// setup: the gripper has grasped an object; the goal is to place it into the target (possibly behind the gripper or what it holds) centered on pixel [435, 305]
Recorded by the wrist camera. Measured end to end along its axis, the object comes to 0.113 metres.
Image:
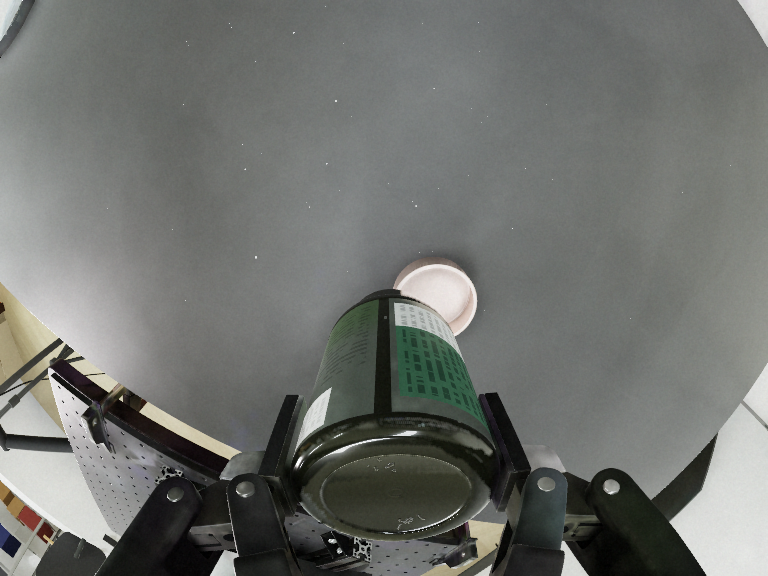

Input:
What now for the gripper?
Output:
Shift the object 28 mm to the right. Then guide it straight in.
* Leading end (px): (390, 327)
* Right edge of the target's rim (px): (473, 299)
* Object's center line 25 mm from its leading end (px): (391, 350)
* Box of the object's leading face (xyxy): [349, 288, 432, 362]
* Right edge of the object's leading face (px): (432, 321)
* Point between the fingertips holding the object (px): (393, 409)
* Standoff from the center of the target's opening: 19 mm
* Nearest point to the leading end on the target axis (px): (439, 319)
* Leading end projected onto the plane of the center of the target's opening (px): (390, 313)
